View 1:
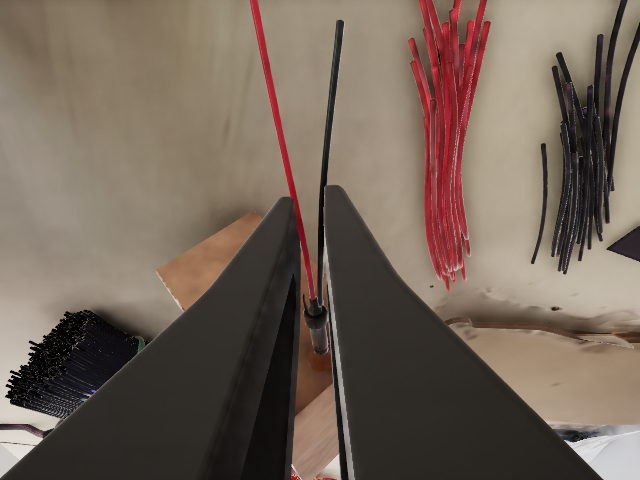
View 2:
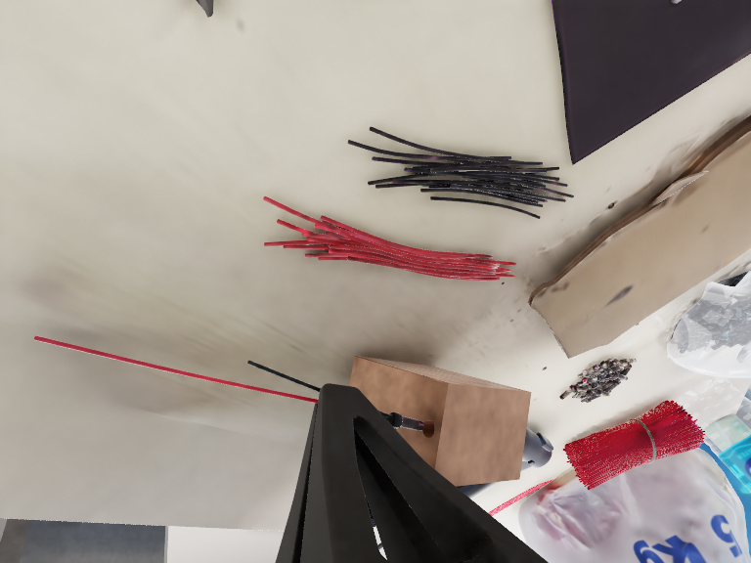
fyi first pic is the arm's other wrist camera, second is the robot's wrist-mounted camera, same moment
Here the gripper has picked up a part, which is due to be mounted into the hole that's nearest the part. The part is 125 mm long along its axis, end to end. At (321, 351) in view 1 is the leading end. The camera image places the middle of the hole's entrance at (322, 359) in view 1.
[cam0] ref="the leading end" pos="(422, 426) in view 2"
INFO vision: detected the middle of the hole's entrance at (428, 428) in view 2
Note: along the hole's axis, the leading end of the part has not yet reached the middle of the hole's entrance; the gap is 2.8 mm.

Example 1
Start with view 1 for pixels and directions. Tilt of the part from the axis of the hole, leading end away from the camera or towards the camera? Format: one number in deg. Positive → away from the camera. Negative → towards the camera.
-11

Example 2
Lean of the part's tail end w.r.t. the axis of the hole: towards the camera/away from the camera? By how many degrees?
Away, 11 degrees
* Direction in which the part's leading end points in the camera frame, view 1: [0.09, 0.80, 0.59]
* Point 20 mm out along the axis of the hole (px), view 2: (389, 427)
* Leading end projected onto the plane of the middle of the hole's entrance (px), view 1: (322, 356)
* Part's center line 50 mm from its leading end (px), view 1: (296, 172)
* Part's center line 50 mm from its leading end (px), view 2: (304, 397)
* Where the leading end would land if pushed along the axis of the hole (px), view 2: (427, 426)

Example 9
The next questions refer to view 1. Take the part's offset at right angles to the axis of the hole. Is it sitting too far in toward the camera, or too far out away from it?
Too far out away from it

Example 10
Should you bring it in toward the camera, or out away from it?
In toward the camera

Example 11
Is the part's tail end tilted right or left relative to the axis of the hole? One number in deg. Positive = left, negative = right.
-3

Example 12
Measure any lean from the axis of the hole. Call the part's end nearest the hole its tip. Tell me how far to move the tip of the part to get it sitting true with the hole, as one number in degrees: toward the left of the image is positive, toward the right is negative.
-3°

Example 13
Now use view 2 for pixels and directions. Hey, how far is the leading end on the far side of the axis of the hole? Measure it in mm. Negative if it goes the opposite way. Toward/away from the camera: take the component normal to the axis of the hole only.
0.6

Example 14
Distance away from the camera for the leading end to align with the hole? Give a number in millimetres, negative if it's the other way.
-0.6

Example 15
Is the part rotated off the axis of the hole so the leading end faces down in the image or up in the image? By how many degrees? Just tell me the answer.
Down, 10 degrees
